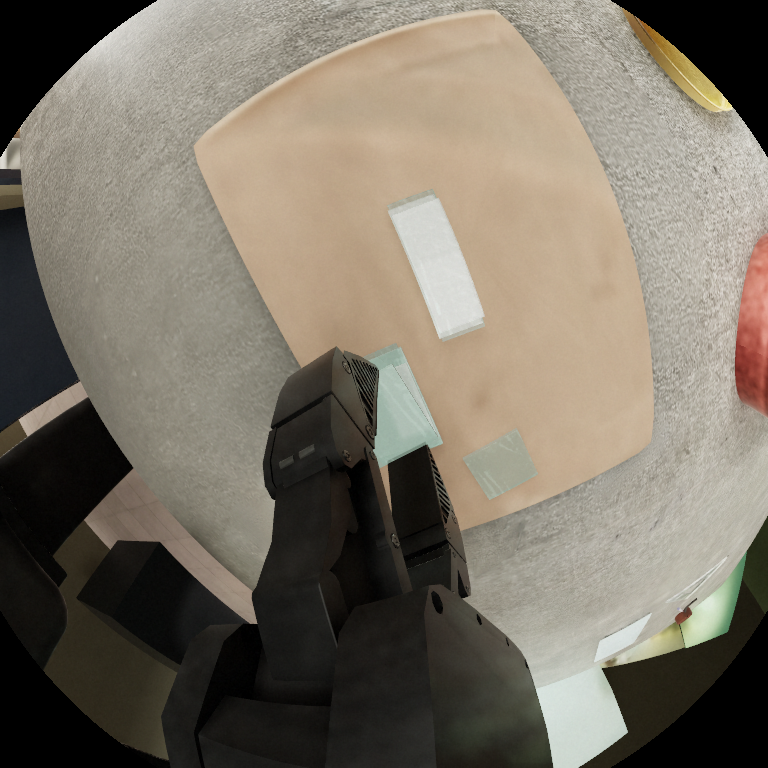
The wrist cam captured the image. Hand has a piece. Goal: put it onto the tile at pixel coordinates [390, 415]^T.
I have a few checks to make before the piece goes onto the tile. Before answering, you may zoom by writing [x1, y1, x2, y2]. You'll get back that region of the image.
[290, 300, 490, 500]
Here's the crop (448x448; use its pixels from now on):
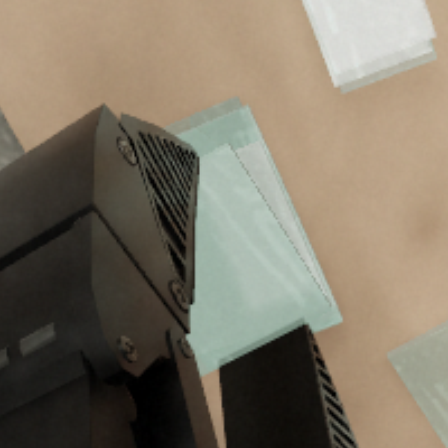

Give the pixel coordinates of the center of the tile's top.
(225, 259)

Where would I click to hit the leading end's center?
(208, 268)

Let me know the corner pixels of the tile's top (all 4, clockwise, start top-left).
(108, 205), (261, 142), (333, 308), (193, 358)

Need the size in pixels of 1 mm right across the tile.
3.6

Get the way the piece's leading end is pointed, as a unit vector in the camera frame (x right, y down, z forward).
[-0.02, -0.38, 0.93]

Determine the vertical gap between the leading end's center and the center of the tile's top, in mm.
14.3

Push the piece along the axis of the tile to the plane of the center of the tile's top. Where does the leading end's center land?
(210, 243)

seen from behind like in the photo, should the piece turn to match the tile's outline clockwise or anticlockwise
clockwise

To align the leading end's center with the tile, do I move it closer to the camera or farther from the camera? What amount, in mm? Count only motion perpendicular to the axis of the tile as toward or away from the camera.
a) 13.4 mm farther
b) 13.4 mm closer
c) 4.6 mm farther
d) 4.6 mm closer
c

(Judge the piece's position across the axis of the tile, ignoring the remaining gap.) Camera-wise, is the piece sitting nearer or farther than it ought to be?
nearer
